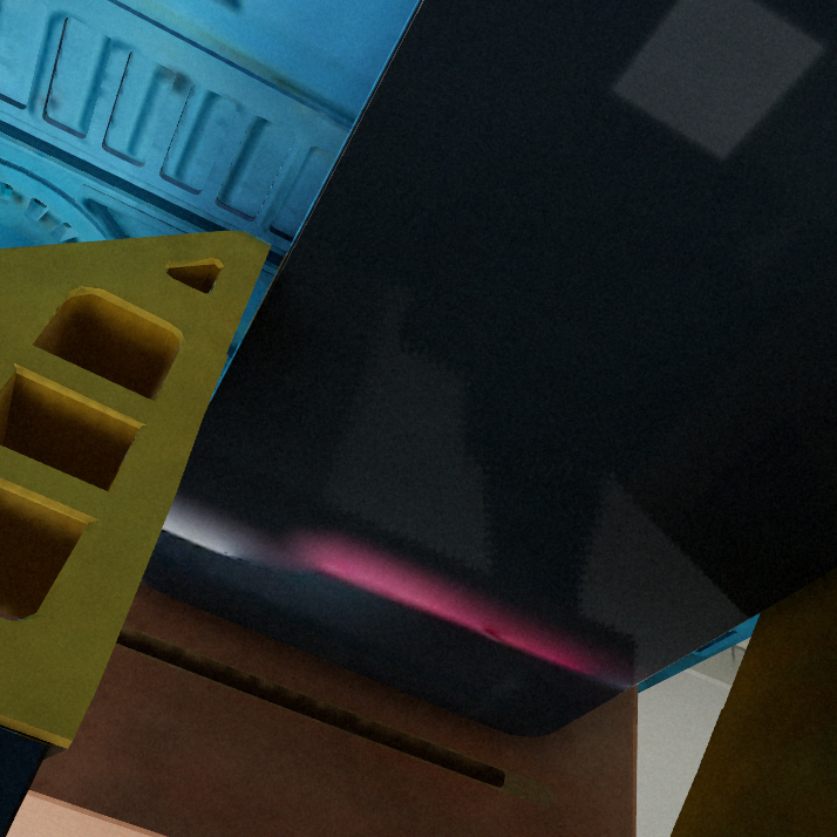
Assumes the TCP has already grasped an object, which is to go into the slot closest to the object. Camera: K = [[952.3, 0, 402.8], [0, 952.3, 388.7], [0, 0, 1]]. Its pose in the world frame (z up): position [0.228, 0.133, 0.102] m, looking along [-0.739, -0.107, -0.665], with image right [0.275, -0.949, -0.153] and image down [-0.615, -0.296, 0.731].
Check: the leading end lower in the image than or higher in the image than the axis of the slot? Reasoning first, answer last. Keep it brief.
Leading end at (336, 661), slot at (295, 701)
Gap along the axis ≈ 1.9 mm
Pushed straight in, it lands at (332, 665)
Its miss has a component of 42.5 px toward the top of the picture
Scale that way ≈ 5.68 px/mm
Offset = 42.5 / 5.68 = 7.5 mm
Final answer: Higher
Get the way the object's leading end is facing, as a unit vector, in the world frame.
[-0.99, 0.17, 0.02]
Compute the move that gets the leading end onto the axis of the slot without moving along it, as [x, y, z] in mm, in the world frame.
[0.9, 4.9, 8.5]
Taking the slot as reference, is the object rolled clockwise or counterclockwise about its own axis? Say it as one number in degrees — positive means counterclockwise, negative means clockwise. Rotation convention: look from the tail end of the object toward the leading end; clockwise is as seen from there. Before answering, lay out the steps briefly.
Across its leading end, its midline runs from (137, 580) to (518, 735)
Matched to the slot, that would run from (136, 582) to (518, 733)
So it's rolled about 1° clockwise
Final answer: -1
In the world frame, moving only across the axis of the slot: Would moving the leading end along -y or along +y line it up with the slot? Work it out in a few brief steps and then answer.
Move right ≈ -6.4 mm, along [-0.17, -0.97, -0.17]
Move toward the bottom of the picture ≈ 7.5 mm, along [-0.03, -0.17, 0.99]
y: -6.4 × -0.97 + 7.5 × -0.17 = 4.9 mm
Final answer: +y
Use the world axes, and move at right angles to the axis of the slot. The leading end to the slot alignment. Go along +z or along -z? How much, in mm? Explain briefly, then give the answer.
Move right ≈ -6.4 mm, along [-0.17, -0.97, -0.17]
Move toward the bottom of the picture ≈ 7.5 mm, along [-0.03, -0.17, 0.99]
z: -6.4 × -0.17 + 7.5 × 0.99 = 8.5 mm
Final answer: +z, 8.5 mm
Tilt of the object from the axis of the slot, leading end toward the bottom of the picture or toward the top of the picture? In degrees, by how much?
Down, 1°
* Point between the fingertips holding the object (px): (566, 418)
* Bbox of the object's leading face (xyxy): [138, 577, 518, 738]
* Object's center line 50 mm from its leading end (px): (476, 526)
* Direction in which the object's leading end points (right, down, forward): [-0.43, 0.57, 0.70]
